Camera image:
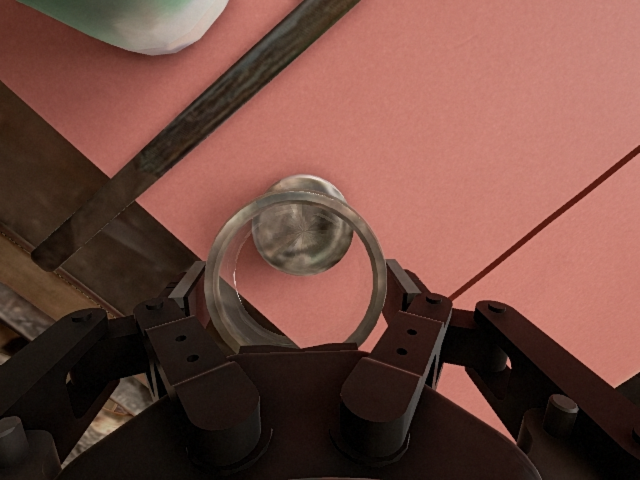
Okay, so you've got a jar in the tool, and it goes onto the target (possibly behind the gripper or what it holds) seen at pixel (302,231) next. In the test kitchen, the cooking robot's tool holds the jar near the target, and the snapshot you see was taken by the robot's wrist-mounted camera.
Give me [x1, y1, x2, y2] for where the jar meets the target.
[150, 150, 450, 450]
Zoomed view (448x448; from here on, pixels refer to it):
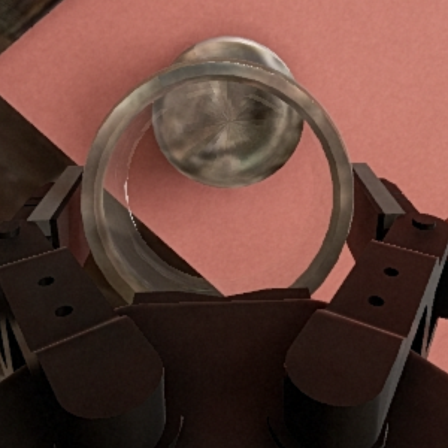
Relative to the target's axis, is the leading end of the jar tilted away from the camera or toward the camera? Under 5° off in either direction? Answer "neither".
away
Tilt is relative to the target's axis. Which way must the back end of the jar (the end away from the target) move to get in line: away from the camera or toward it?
Away from the camera
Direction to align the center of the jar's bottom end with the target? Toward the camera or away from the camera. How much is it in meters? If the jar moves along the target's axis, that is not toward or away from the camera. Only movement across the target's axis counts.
toward, 0.0113 m
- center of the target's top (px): (228, 121)
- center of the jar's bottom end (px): (221, 185)
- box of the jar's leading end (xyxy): [122, 89, 317, 284]
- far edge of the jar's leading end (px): (220, 284)
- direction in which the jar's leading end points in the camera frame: [-0.06, 0.06, 1.00]
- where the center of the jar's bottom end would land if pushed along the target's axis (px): (222, 145)
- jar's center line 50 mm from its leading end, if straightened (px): (219, 259)
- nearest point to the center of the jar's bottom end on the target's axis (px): (228, 156)
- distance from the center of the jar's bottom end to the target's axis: 0.0117 m
